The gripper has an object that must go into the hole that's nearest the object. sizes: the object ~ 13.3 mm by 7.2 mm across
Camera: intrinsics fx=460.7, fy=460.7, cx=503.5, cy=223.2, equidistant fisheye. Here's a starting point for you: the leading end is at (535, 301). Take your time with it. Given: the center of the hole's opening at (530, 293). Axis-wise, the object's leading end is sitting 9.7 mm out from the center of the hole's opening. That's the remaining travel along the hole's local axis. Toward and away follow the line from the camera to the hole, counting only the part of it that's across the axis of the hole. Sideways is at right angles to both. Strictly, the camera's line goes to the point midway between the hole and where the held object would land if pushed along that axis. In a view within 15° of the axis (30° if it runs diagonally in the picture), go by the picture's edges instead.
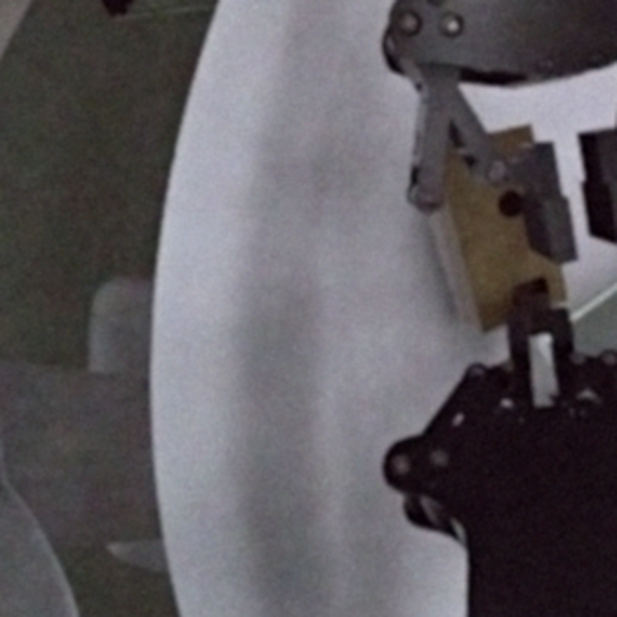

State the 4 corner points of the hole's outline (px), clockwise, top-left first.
(510, 287), (545, 274), (550, 298), (515, 312)
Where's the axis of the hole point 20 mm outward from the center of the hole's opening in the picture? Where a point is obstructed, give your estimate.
(553, 304)
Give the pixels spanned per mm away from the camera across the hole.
2.0
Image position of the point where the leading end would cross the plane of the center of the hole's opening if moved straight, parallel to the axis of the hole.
(525, 296)
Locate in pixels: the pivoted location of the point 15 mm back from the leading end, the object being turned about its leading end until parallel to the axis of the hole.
(553, 310)
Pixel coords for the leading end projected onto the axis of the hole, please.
(541, 298)
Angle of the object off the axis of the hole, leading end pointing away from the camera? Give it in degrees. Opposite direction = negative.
16
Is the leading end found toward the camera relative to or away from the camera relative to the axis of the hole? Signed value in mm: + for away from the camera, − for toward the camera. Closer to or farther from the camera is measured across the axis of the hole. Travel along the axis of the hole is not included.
-1.9
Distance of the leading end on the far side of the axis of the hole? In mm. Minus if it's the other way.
-1.9
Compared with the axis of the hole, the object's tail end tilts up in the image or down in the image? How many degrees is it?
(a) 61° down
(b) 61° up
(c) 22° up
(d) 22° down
d
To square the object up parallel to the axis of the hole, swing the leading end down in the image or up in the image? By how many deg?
down, 22°
